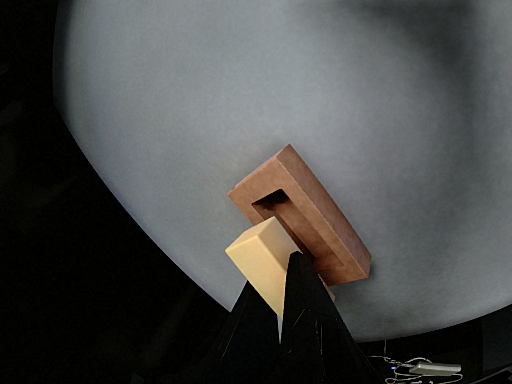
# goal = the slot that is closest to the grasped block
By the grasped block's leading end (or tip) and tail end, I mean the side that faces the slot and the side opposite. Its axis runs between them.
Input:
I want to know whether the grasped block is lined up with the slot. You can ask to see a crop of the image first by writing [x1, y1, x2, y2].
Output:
[200, 130, 400, 330]
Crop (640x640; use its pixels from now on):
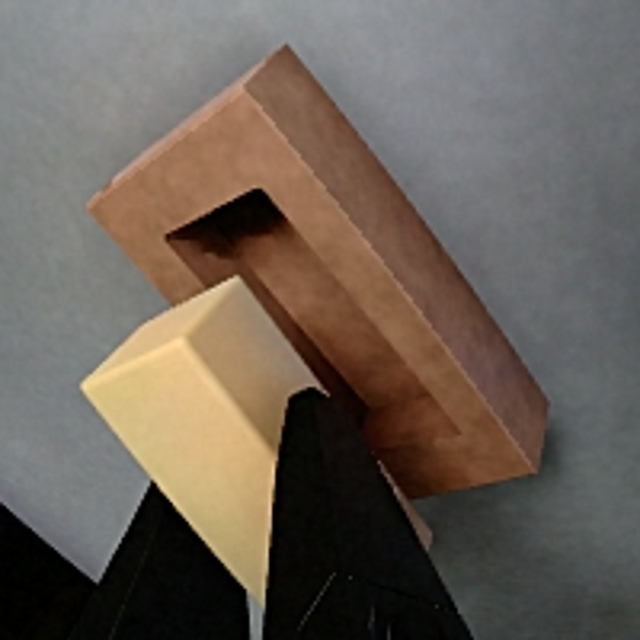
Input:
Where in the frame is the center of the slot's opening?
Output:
(316, 339)
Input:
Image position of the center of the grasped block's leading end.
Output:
(293, 432)
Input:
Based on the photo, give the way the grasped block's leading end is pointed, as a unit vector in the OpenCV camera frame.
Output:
[0.43, -0.31, 0.85]
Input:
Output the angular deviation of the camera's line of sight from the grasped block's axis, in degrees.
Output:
41 degrees
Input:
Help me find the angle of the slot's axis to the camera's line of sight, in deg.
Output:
47 degrees
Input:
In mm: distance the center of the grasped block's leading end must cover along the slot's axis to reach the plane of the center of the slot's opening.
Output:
18 mm
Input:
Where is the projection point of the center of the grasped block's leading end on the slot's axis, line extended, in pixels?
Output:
(279, 411)
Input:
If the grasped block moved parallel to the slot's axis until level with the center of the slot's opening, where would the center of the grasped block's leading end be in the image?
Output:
(328, 360)
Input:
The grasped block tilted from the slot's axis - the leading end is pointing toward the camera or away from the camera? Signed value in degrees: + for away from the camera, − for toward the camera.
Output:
14
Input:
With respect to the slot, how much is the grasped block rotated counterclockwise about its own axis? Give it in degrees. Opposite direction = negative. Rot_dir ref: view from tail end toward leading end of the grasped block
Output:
1
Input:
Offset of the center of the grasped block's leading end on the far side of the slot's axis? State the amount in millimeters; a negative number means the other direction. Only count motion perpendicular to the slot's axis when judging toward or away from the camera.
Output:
4
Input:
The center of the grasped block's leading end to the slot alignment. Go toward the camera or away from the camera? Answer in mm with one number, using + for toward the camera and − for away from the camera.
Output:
4
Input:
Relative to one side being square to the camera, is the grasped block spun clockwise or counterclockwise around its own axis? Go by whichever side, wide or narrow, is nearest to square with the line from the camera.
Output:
clockwise
